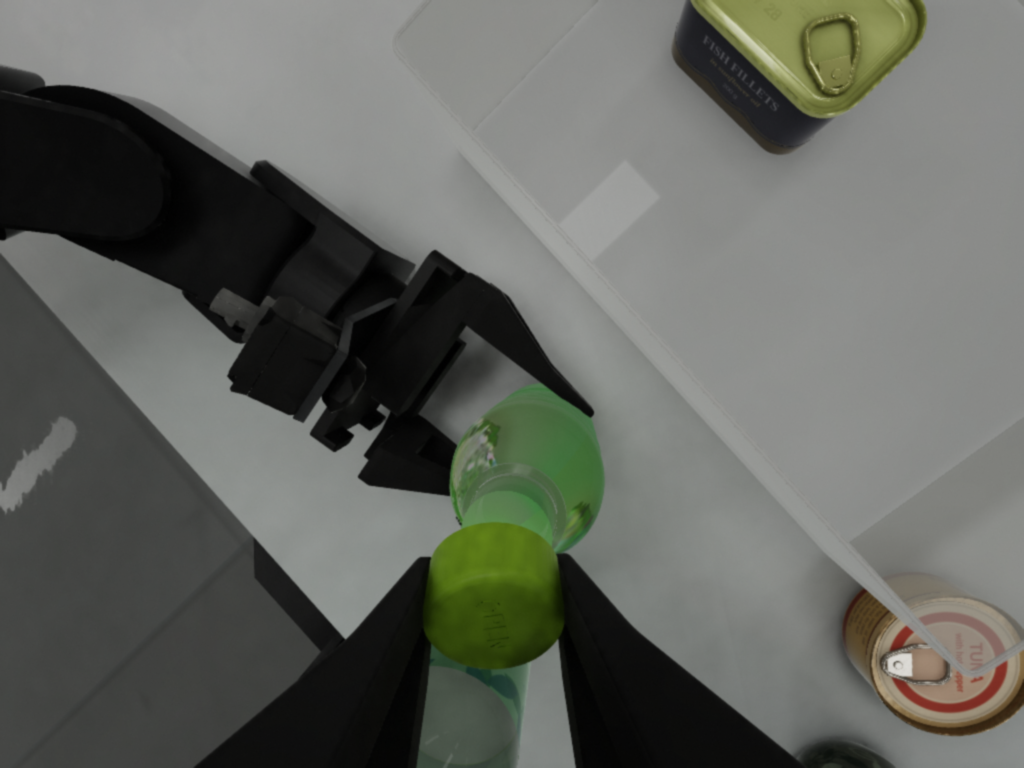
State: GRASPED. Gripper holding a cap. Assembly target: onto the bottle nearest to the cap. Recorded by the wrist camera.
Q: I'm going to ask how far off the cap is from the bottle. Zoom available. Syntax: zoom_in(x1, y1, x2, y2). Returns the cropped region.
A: zoom_in(380, 420, 630, 670)
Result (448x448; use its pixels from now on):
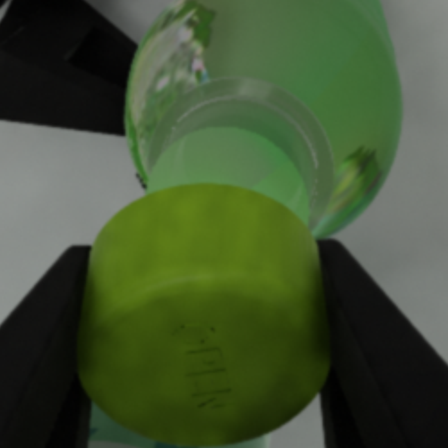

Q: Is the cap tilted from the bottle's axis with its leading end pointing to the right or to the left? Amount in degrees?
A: Left, 15°

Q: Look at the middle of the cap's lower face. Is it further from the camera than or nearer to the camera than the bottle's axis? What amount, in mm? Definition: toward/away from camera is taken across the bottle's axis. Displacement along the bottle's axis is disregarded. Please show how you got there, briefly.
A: Leading end at x=205, y=273, bottle at x=225, y=207
Gap along the axis ≈ 19.5 mm
Pushed straight on, it lands at x=226, y=210
Its miss has a component of 1.8 px further from the camera
Scale that way ≈ 6.2 px/mm
Offset = 1.8 / 6.2 = 0.3 mm
So: Further, 0.3 mm

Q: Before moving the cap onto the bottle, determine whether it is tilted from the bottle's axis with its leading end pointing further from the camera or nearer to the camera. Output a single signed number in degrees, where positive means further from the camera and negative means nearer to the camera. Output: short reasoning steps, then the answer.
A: Leading end at x=205, y=273
10 mm back along its center line: x=204, y=341
If it were straight, that would be at x=190, y=316
The difference has a component of 22.4 px further from the camera
At about 7.95 px/mm, that's 22.4 / 7.95 = 2.8 mm
Its back end leans asin(2.8 / 10) = 16° that way, so its leading end points nearer to the camera
So: -16

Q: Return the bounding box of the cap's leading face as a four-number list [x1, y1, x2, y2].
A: [87, 183, 320, 353]

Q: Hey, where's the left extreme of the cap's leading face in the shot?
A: x=89, y=253

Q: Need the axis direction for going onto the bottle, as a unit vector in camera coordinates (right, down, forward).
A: [0.13, -0.08, 0.99]

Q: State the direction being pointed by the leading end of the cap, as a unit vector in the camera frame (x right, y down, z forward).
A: [-0.03, -0.42, 0.91]

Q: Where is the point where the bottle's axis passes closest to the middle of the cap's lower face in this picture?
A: x=203, y=270
